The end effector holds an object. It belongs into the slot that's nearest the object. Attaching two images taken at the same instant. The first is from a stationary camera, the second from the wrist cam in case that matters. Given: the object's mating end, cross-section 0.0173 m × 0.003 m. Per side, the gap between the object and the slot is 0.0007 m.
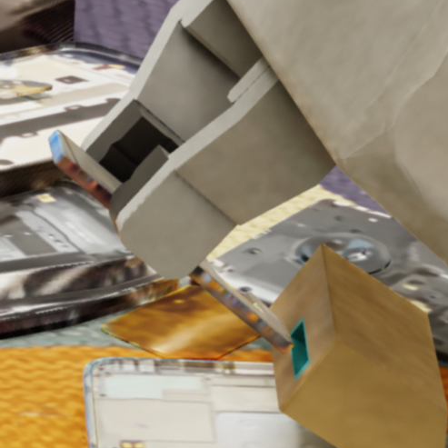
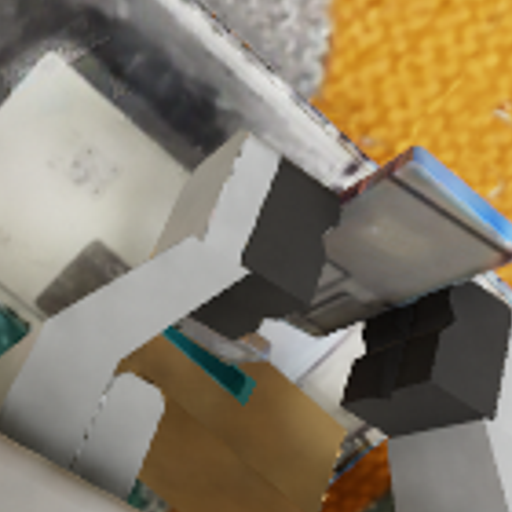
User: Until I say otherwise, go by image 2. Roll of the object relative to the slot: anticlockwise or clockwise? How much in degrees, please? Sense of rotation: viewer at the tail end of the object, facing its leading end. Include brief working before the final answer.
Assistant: Across its leading end, its midline runs from (162, 316) to (232, 359)
Matched to the slot, that would run from (165, 311) to (230, 364)
So it's rolled about 7° anticlockwise
Final answer: 7 degrees anticlockwise

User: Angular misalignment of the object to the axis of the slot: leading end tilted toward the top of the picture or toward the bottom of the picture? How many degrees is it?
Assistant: 0 degrees

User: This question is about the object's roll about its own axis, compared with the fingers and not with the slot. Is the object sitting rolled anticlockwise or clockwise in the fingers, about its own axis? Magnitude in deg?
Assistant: 1 degree clockwise

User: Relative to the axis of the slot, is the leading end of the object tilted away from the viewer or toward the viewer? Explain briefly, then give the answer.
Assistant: If it were straight, the object would be seen about 40° from end-on
It's seen about 31° from end-on
Its tail end leans 40 - 31 = 9° toward the viewer, so its leading end points away from the viewer
Final answer: Away

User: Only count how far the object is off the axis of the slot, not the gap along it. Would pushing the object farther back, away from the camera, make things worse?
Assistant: No

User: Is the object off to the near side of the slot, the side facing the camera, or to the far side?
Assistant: near
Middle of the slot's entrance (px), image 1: (299, 348)
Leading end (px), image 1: (287, 340)
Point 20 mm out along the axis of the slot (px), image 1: (221, 297)
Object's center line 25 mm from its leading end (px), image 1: (201, 268)
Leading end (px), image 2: (197, 338)
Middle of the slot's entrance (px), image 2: (204, 354)
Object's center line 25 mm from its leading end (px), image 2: (276, 300)
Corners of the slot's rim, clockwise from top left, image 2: (170, 311), (247, 378), (238, 397), (160, 329)
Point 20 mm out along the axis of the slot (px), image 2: (278, 320)
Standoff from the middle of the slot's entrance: 4.5 mm
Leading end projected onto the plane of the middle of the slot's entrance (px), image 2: (182, 345)
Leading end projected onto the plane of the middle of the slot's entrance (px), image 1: (304, 352)
